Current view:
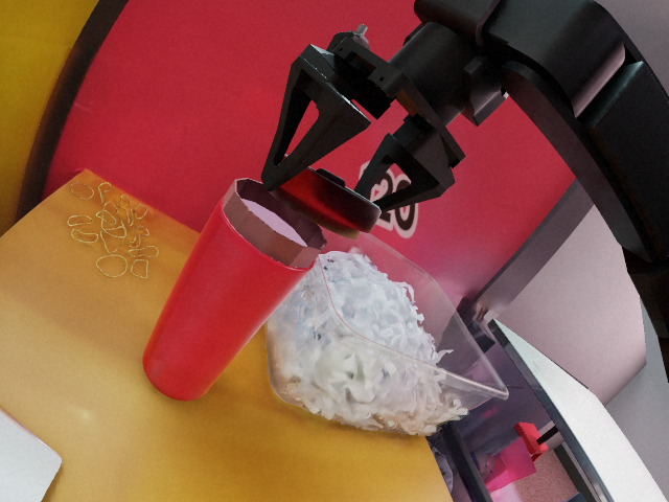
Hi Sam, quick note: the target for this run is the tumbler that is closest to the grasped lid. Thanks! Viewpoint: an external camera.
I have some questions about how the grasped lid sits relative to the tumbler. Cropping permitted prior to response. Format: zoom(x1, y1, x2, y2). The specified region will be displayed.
zoom(190, 150, 390, 350)
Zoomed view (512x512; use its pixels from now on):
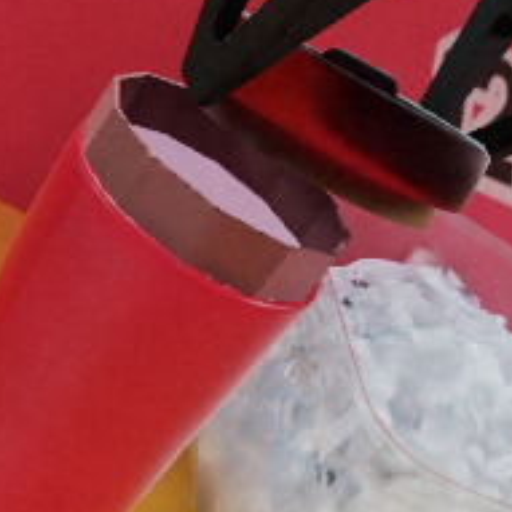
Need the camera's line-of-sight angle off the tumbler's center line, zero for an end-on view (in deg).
72°
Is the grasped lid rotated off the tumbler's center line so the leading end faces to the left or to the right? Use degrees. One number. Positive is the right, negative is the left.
8
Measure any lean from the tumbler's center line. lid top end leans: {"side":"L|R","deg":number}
{"side":"L","deg":8}
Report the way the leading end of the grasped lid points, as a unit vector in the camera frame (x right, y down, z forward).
[-0.49, 0.85, 0.19]
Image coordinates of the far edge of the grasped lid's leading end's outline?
(319, 149)
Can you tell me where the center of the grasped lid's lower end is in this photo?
(312, 161)
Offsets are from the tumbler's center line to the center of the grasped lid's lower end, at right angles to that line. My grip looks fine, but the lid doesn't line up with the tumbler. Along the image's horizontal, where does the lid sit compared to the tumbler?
To the right of it.
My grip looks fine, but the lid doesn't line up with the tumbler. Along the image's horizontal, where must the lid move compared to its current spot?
To the left of it.
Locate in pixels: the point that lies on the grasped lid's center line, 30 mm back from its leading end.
(366, 66)
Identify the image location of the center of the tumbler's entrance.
(234, 158)
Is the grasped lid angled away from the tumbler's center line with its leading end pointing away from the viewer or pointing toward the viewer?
Toward
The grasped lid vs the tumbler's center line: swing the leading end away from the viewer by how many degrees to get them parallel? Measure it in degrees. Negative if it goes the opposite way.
8
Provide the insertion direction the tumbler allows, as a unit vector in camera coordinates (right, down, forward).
[-0.61, 0.73, 0.30]
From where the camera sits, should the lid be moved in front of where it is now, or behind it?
in front
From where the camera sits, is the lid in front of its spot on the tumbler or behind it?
behind
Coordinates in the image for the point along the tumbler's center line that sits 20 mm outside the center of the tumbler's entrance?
(278, 100)
